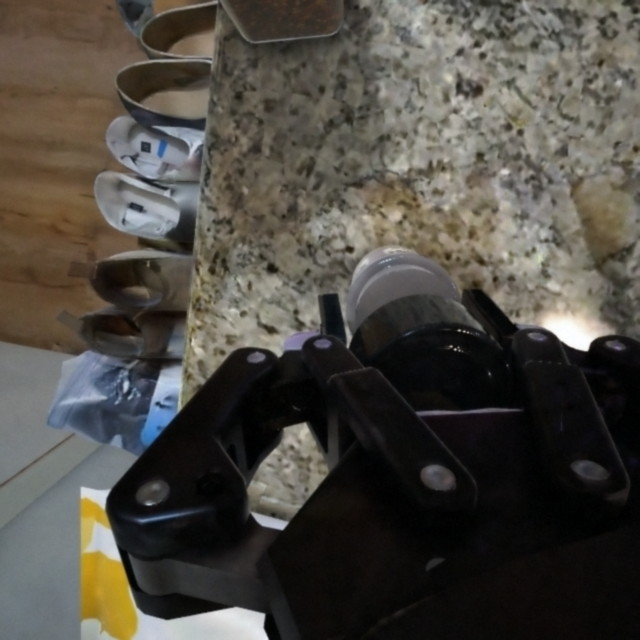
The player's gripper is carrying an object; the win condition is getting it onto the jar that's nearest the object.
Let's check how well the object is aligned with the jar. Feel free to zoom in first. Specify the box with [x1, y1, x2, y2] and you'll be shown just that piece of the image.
[240, 180, 530, 470]
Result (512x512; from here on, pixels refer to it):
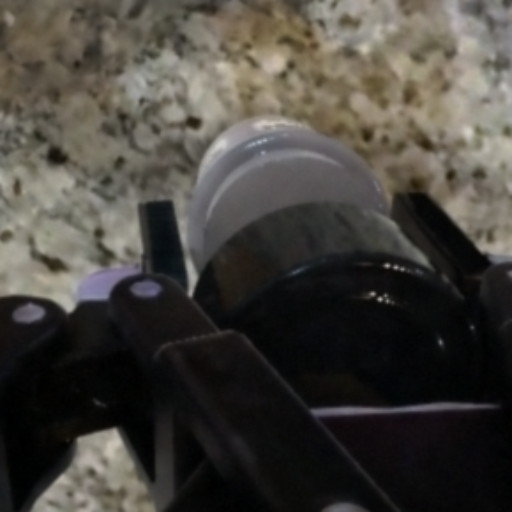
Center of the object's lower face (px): (311, 317)

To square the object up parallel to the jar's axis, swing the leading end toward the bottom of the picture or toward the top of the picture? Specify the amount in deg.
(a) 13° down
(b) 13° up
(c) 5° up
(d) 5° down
a

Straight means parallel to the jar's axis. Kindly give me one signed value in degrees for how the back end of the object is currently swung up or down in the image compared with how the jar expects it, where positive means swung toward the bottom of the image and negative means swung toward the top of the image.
+13°
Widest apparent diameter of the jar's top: 190 px
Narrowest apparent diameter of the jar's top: 179 px
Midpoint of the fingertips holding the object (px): (277, 235)
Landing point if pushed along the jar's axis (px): (298, 283)

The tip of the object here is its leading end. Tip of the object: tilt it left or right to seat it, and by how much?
Right by 8°

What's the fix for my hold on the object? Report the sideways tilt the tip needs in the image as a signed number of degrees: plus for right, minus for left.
8°

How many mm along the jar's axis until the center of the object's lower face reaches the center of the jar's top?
Unclear when looking along the axis: probably 10 to 28 mm. A side view would help.
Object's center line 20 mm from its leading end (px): (341, 379)
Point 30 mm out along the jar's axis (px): (312, 285)

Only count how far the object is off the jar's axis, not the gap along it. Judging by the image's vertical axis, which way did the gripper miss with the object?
Down

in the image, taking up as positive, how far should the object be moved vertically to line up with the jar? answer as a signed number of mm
+7.3 mm

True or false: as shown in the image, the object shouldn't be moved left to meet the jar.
False

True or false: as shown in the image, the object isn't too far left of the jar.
True
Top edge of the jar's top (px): (299, 155)
